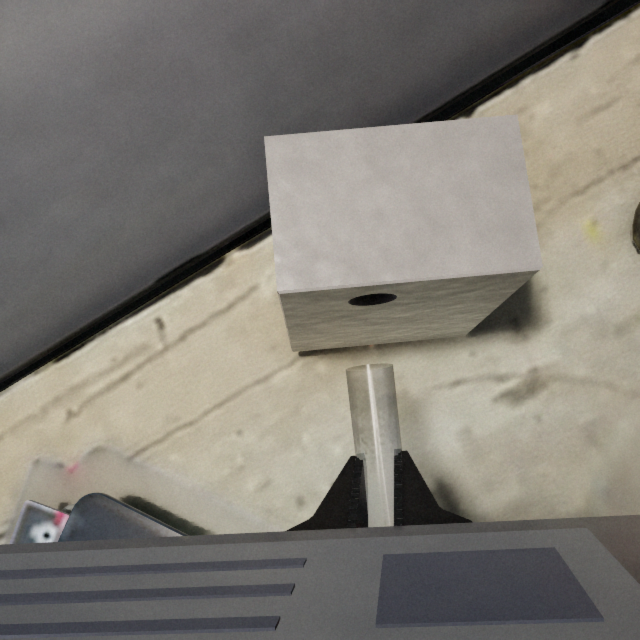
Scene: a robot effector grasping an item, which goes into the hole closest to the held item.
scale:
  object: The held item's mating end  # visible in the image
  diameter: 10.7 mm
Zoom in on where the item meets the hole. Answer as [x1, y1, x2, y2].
[180, 230, 540, 590]
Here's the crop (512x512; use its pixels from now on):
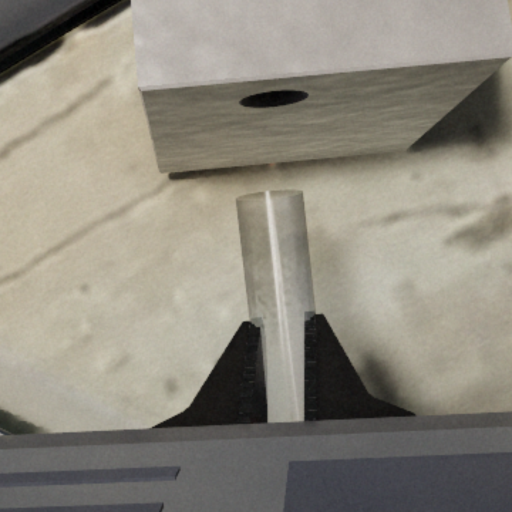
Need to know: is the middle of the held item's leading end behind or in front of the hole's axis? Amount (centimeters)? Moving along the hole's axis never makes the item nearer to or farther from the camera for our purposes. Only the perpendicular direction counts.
0.16 cm in front
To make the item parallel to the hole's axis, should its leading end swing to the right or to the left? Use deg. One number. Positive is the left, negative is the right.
0
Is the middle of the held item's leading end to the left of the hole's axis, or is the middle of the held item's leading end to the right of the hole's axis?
Left
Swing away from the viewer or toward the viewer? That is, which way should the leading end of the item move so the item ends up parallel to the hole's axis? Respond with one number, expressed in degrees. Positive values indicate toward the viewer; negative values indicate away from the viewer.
0
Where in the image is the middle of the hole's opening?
(273, 99)
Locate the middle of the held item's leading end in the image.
(269, 195)
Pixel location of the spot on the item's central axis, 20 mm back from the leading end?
(283, 323)
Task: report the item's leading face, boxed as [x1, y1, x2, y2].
[235, 189, 302, 200]
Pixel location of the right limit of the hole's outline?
(309, 95)
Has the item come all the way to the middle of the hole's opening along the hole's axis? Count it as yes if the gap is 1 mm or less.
No
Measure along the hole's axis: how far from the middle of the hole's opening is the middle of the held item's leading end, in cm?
1.59 cm
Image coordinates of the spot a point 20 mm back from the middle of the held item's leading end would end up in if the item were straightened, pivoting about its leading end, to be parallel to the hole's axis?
(283, 323)
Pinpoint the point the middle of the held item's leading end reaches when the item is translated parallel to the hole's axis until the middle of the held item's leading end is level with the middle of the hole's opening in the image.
(258, 98)
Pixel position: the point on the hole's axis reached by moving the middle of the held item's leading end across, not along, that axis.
(284, 195)
